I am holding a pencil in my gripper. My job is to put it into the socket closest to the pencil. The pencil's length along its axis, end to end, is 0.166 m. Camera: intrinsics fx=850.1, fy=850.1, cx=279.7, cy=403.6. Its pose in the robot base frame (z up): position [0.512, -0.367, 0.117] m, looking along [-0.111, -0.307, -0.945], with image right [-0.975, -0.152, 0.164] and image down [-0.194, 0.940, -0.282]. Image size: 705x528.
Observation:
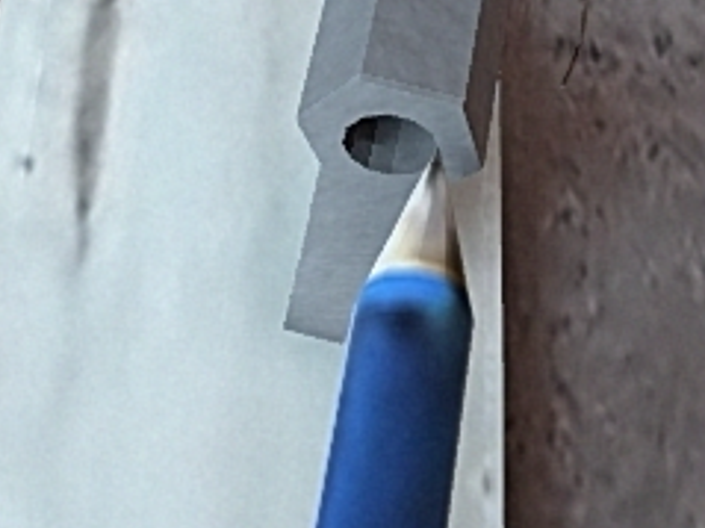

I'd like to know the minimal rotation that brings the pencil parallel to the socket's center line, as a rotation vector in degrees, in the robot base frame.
[-2, 0, -1]
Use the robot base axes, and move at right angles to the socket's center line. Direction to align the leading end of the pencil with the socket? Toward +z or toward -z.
-z
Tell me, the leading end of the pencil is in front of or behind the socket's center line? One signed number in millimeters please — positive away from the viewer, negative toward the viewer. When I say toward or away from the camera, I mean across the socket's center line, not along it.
-2.9
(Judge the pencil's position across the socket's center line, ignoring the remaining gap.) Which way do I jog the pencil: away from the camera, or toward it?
away
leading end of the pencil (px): (439, 146)
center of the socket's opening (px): (389, 146)
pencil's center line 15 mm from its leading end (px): (412, 314)
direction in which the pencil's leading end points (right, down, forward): [0.19, -0.92, 0.34]
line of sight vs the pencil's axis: 52 degrees
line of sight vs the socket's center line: 54 degrees
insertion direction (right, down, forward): [0.20, -0.93, 0.31]
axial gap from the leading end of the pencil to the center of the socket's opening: 1.4 mm
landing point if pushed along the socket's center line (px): (441, 131)
